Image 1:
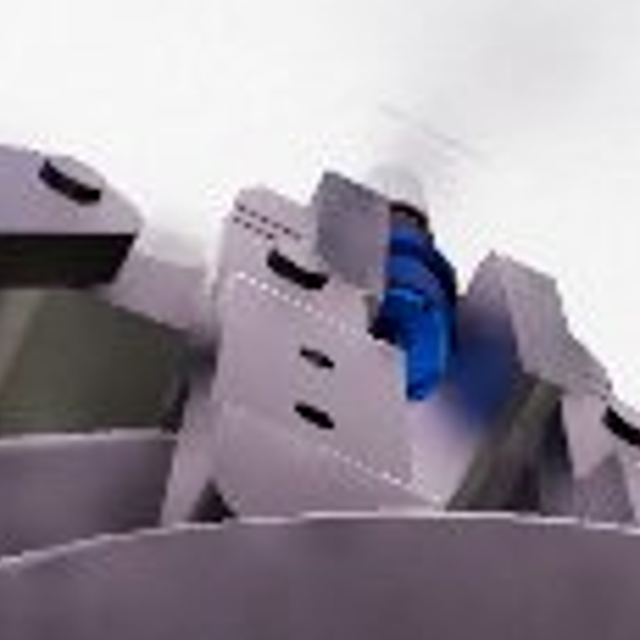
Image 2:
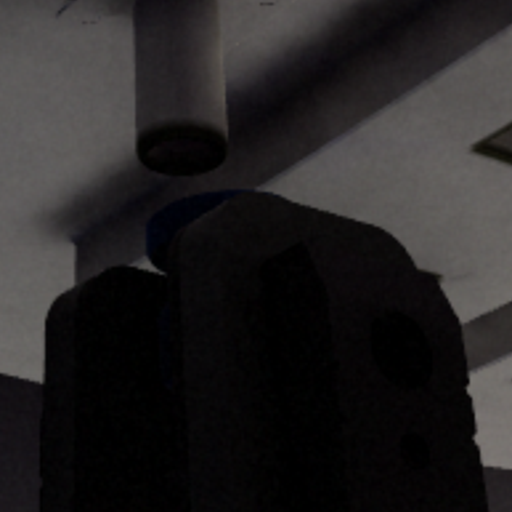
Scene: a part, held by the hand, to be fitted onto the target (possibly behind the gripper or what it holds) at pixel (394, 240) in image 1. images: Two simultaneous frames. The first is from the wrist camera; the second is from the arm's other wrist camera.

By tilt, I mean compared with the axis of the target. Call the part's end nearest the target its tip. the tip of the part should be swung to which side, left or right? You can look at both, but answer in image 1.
left

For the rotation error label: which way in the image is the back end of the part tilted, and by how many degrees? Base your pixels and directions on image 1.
Left, 3.0°

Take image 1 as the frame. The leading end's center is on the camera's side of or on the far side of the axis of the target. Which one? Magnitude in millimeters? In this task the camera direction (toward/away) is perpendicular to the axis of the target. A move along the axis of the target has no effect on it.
3.5 mm to the far side

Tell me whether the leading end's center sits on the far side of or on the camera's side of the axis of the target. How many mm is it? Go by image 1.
3.5 mm to the far side

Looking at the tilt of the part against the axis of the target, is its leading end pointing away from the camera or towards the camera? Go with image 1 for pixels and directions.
towards

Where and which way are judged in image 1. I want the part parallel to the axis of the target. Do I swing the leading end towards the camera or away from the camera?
away
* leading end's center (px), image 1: (393, 290)
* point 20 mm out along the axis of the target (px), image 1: (398, 298)
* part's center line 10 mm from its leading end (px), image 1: (389, 326)
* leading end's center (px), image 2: (223, 218)
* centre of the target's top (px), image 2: (182, 156)
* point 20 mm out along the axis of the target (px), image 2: (188, 361)
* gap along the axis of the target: 6.0 mm
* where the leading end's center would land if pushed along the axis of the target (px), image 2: (220, 160)
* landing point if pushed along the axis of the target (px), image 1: (391, 273)

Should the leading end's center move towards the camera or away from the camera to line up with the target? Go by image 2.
towards

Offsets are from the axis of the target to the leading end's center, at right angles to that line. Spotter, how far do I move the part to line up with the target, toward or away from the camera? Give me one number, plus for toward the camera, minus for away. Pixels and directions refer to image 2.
+0.9 mm
